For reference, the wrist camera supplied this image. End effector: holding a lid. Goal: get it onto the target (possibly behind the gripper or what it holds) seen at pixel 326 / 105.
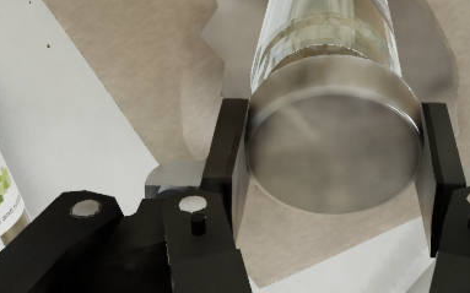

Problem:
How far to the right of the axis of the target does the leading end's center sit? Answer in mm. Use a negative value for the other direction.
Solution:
2
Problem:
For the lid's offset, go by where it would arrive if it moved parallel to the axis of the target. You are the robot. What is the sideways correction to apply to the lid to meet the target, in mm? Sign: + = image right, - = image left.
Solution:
-2 mm
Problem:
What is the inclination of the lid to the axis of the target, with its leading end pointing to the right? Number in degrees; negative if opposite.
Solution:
0
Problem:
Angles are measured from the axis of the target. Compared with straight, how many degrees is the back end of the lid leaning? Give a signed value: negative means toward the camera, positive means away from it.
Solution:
+15°
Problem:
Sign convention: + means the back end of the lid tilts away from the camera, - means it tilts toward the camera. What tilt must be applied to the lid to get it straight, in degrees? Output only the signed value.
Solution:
-15
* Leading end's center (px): (334, 122)
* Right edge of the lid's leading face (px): (421, 123)
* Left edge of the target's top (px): (253, 104)
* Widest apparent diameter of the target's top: 145 px
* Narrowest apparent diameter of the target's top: 128 px
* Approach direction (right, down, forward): [-0.02, -0.43, 0.90]
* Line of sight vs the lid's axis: 43°
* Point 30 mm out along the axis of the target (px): (324, 164)
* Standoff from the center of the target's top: 10 mm
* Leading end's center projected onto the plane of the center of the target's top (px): (334, 104)
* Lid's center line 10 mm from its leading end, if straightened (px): (334, 141)
